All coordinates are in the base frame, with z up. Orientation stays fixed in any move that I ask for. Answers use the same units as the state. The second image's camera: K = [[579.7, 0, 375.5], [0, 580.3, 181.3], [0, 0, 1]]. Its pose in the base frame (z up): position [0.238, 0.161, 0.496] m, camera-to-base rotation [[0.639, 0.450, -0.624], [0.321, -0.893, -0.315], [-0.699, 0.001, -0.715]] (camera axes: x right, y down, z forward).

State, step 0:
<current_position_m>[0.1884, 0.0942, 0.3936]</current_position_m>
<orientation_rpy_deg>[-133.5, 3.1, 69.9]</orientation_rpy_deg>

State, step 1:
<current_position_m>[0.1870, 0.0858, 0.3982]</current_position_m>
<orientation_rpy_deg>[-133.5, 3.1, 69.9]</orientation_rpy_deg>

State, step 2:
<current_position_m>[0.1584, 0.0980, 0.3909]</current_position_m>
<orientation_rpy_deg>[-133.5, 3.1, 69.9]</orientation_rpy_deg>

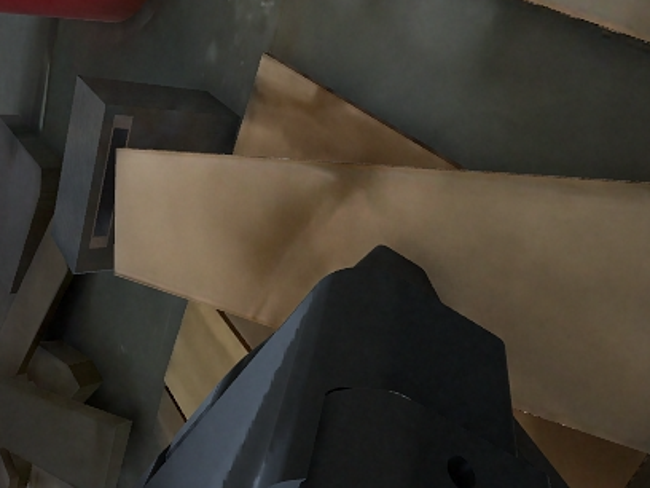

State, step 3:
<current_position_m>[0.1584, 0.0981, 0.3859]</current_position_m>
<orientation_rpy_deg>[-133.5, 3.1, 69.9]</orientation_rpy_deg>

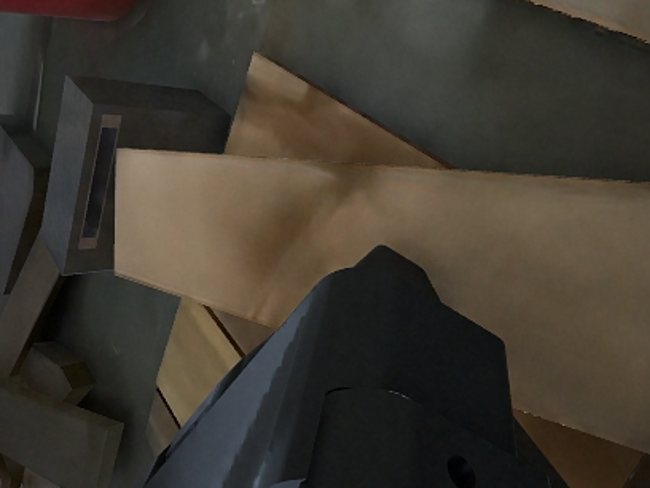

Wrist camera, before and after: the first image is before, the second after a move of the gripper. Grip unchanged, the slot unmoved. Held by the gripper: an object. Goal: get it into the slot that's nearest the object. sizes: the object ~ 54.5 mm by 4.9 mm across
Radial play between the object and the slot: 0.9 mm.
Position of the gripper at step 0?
[0.1884, 0.0942, 0.3936]
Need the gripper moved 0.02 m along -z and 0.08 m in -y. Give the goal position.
[0.1584, 0.0181, 0.3659]
